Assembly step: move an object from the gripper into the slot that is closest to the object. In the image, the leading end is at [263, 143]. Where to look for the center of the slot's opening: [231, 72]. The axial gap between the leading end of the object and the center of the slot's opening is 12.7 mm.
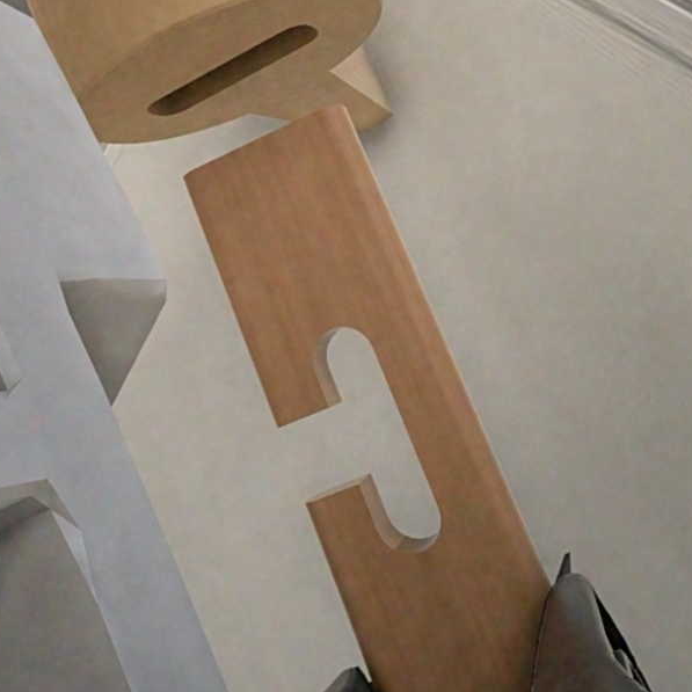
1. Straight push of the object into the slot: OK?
Not yet. Turn the object 6 degrees anticlockwise, as seen from its rear end. Then push it straight in.
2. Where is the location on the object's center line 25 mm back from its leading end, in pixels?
[324, 293]
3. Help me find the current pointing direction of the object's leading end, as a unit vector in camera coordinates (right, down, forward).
[-0.37, -0.90, 0.25]
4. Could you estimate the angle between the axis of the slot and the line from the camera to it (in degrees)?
71
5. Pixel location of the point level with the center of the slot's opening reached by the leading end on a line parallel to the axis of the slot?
[234, 72]
